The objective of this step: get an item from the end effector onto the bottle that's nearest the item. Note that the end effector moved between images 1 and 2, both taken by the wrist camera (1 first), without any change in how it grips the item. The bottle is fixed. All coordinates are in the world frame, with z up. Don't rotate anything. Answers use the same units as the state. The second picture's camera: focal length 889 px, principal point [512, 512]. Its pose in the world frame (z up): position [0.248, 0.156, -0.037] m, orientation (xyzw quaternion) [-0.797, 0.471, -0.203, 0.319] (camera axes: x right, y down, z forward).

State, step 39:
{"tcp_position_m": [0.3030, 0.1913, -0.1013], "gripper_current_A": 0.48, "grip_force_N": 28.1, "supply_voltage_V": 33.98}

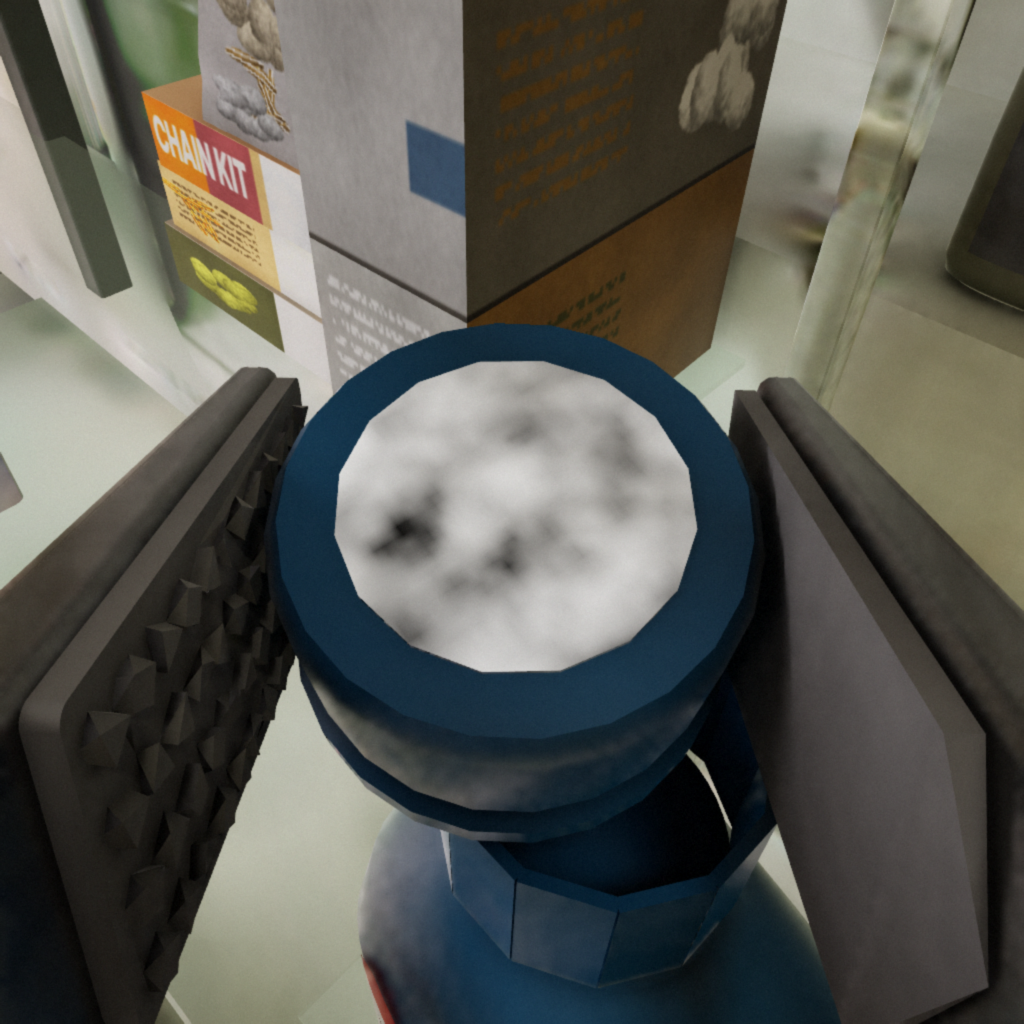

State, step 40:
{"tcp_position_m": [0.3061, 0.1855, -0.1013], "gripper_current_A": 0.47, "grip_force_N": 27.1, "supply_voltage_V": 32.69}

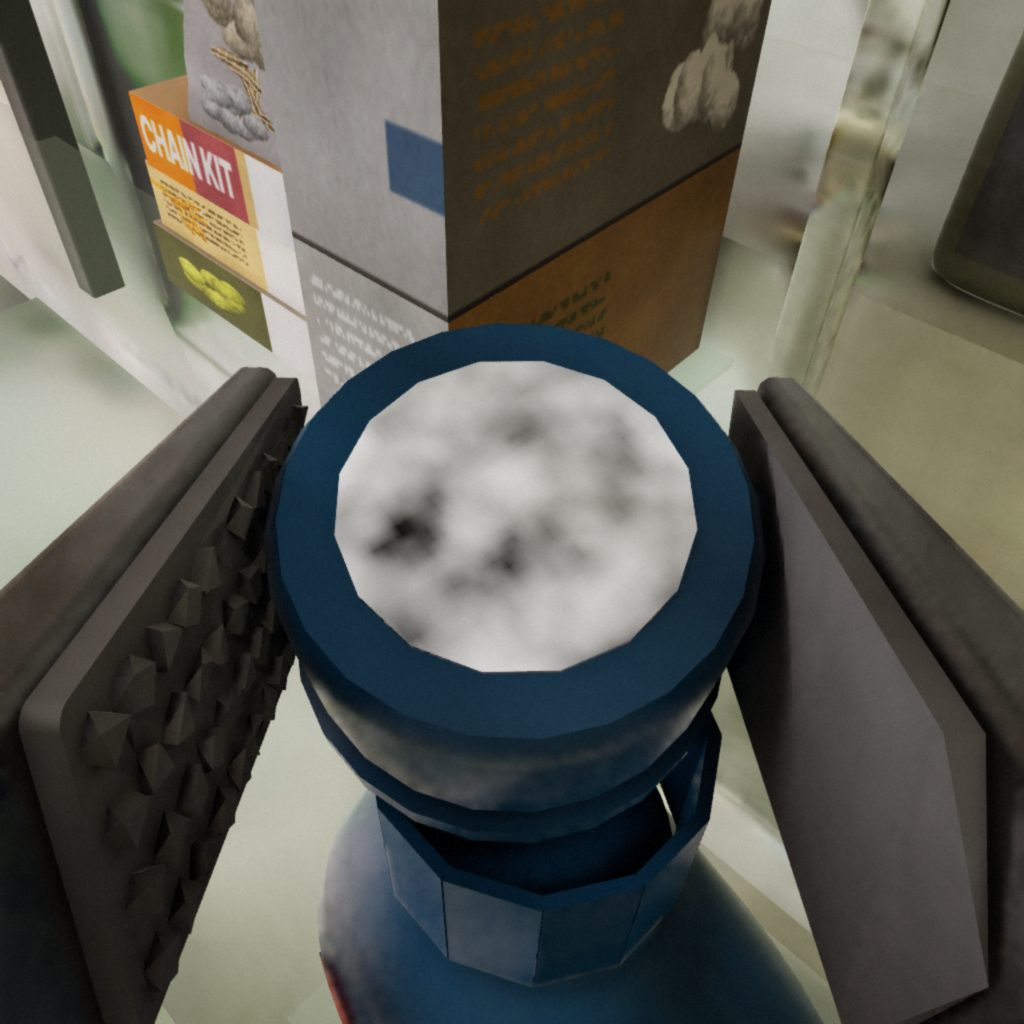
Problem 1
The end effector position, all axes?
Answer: [0.3061, 0.1855, -0.1013]
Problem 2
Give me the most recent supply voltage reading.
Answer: 32.69 V
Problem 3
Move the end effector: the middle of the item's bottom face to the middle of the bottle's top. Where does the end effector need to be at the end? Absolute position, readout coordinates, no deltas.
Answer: [0.3014, 0.1790, -0.1088]
